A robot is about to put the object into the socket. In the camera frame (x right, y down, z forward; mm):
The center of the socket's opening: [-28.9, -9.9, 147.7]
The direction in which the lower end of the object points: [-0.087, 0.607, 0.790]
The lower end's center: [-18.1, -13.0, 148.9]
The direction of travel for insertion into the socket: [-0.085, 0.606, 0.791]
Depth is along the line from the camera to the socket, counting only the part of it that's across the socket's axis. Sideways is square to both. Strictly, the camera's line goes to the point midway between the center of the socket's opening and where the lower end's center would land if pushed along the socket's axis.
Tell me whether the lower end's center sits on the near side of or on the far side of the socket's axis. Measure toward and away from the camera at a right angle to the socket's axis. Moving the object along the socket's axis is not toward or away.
far side
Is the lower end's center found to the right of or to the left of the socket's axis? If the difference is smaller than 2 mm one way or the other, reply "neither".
right
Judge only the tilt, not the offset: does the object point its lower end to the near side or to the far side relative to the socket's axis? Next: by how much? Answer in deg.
0 degrees
